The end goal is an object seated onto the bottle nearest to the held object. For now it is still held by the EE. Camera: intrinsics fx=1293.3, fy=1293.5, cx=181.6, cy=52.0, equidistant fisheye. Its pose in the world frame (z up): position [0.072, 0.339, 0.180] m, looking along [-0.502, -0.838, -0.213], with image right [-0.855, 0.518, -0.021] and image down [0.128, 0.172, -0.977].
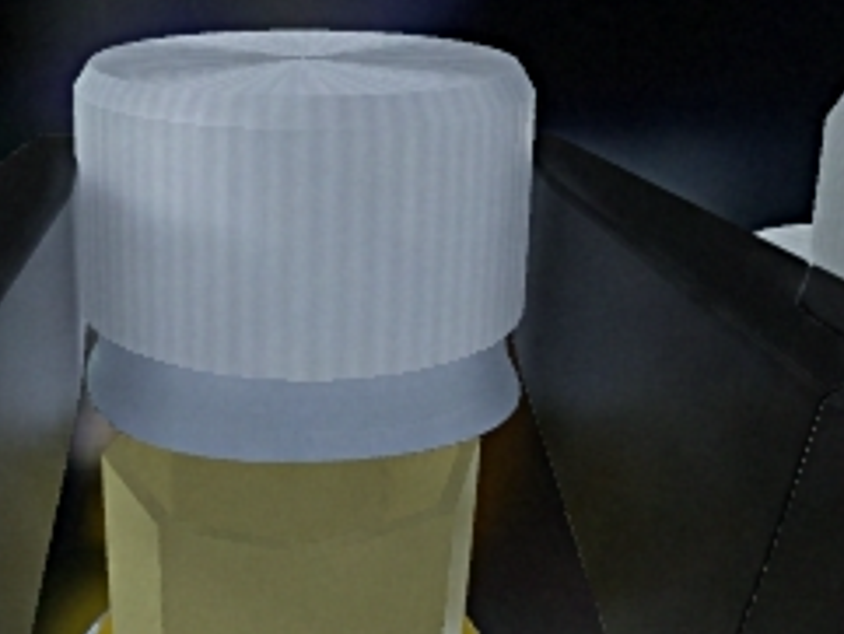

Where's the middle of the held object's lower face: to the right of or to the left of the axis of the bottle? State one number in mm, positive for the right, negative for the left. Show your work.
Lower end at [300, 367], bottle at [293, 449]
Gap along the axis ≈ 5.0 mm
Pushed straight on, it lands at [299, 418]
Its miss has a component of 5.9 px to the right
Scale that way ≈ 11.9 px/mm
Offset = 5.9 / 11.9 = 0.5 mm
Answer: 0.5
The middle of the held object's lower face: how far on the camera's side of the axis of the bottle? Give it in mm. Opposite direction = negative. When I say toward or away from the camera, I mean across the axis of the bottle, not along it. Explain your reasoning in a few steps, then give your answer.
Lower end at [300, 367], bottle at [293, 449]
Gap along the axis ≈ 5.0 mm
Pushed straight on, it lands at [299, 418]
Its miss has a component of 30.6 px further from the camera
Scale that way ≈ 5.74 px/mm
Offset = 30.6 / 5.74 = 5.3 mm
Answer: -5.3
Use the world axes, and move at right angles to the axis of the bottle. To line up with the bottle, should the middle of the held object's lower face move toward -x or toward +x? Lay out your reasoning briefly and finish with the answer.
Move to the right ≈ -0.5 mm, along [-0.81, 0.59, 0.00]
Move further from the camera ≈ -5.3 mm, along [-0.59, -0.81, 0.00]
x: -0.5 × -0.81 + -5.3 × -0.59 = 3.5 mm
Answer: +x
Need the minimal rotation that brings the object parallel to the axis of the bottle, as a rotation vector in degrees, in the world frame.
[-3, 3, 0]
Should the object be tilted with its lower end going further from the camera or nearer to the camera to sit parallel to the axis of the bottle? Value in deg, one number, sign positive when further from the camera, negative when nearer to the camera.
4
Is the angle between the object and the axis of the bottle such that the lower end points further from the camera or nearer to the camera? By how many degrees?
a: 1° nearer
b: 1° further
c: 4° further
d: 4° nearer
d
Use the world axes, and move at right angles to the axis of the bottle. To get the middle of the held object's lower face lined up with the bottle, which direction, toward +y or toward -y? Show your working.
Move to the right ≈ -0.5 mm, along [-0.81, 0.59, 0.00]
Move further from the camera ≈ -5.3 mm, along [-0.59, -0.81, 0.00]
y: -0.5 × 0.59 + -5.3 × -0.81 = 4.0 mm
Answer: +y
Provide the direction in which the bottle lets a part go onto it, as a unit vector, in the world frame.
[0.00, 0.00, -1.00]
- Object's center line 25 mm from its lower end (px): [304, 75]
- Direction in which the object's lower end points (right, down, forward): [0.01, 0.99, 0.14]
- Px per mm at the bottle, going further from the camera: 6.0
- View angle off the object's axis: 68°
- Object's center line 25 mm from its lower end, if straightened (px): [302, 79]
